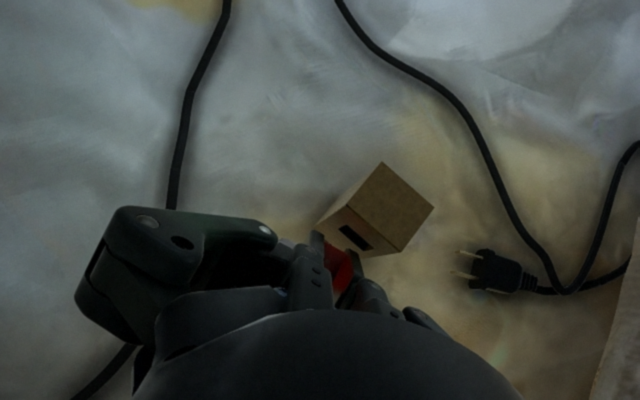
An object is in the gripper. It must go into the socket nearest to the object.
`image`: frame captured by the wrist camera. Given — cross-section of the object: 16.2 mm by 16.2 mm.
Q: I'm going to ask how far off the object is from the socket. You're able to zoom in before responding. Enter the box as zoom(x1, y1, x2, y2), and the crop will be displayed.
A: zoom(300, 180, 400, 280)
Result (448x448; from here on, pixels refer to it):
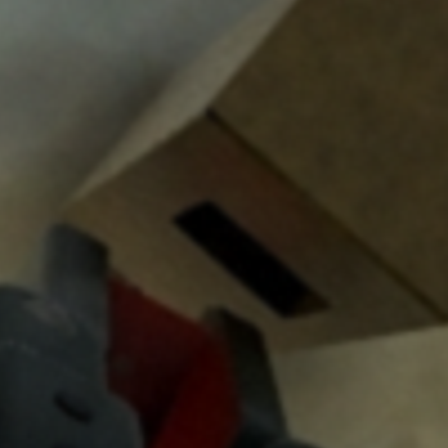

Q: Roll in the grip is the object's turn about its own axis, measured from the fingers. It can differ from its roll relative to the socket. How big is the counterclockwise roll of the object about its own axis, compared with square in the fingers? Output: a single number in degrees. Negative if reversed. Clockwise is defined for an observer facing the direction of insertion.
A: 1

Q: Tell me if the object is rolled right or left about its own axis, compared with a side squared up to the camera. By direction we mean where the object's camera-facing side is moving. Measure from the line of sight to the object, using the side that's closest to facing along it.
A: right

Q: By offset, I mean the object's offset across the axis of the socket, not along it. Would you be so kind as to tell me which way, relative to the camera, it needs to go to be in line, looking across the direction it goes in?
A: Toward the camera

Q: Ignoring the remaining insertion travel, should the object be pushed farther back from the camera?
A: No.

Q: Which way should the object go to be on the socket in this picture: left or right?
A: right

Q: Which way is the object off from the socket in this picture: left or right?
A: left
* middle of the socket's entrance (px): [247, 261]
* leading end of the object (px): [138, 305]
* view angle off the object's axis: 78°
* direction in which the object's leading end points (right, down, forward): [0.45, -0.84, 0.30]
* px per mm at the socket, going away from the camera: 2.5
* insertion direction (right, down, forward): [0.63, -0.73, 0.28]
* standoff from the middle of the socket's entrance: 9.8 mm
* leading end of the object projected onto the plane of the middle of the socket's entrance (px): [193, 238]
